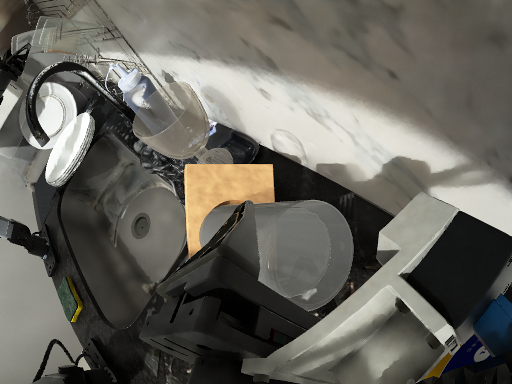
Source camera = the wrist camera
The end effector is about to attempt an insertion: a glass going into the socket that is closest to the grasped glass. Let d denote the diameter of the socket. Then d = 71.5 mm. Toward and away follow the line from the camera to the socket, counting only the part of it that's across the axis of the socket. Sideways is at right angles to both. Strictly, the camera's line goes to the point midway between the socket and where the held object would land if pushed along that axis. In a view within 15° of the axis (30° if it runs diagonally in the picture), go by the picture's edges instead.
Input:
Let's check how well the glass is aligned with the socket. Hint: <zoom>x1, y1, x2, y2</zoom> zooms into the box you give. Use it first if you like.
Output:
<zoom>150, 130, 340, 320</zoom>
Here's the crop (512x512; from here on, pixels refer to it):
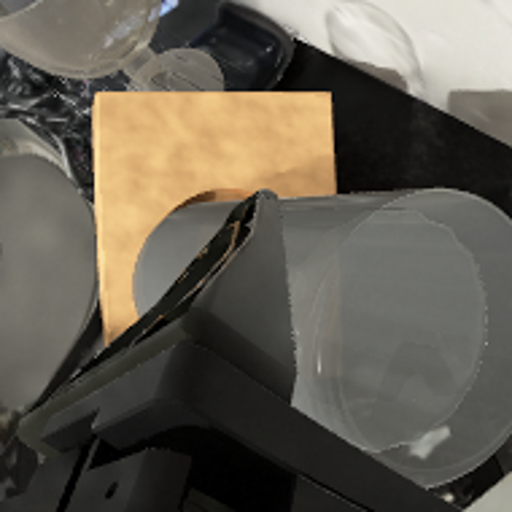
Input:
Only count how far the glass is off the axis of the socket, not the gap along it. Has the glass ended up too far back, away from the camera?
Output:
No
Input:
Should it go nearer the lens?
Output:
No
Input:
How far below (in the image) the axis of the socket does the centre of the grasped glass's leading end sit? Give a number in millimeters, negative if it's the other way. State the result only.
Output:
5.8
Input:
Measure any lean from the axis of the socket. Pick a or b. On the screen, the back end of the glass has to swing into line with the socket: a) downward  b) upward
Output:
a
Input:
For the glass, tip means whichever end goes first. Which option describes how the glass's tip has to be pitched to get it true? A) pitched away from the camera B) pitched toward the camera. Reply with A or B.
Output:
A
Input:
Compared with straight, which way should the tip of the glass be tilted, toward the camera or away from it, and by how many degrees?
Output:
Away from the camera, 4°
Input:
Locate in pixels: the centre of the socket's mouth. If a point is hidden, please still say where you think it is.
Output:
(229, 276)
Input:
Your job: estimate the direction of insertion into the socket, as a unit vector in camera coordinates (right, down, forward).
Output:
[-0.34, 0.06, 0.94]
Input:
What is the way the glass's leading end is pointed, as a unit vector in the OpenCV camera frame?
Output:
[-0.43, 0.08, 0.90]
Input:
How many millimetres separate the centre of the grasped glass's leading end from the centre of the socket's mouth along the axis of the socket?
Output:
Unclear from this far: probably 0 to 24 mm. A closer look would settle it.
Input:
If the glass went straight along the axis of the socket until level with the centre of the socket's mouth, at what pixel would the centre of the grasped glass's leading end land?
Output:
(210, 282)
